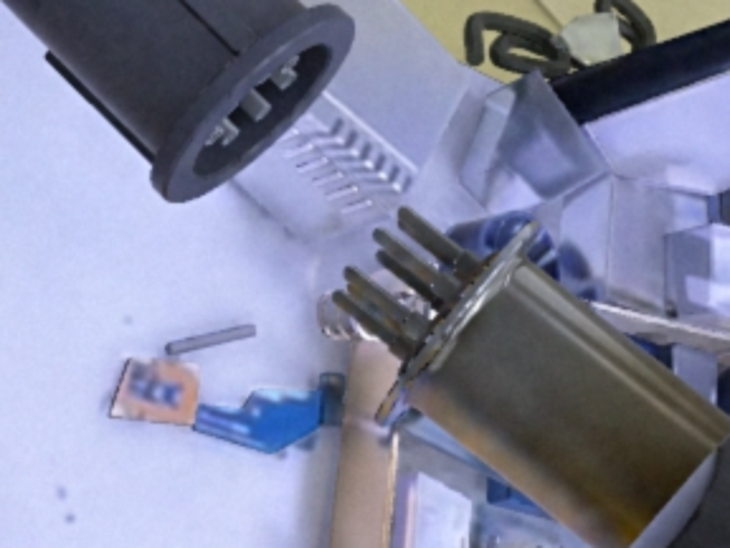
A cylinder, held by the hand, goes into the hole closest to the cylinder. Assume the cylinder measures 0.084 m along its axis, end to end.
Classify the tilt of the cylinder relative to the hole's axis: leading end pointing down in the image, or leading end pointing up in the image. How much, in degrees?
6° down
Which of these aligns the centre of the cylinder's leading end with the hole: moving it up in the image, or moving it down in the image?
up
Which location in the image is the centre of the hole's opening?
(263, 112)
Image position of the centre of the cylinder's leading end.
(368, 250)
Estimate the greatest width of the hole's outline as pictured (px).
184
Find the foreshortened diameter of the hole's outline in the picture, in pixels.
45
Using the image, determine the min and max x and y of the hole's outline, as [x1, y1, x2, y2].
[194, 46, 330, 177]
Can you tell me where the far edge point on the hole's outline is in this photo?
(278, 127)
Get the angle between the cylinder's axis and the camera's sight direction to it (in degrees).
81
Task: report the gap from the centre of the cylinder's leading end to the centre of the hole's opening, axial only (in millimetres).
20.4
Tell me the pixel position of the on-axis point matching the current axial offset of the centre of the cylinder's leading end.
(387, 234)
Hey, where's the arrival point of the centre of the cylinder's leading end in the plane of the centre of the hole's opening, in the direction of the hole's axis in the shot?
(243, 126)
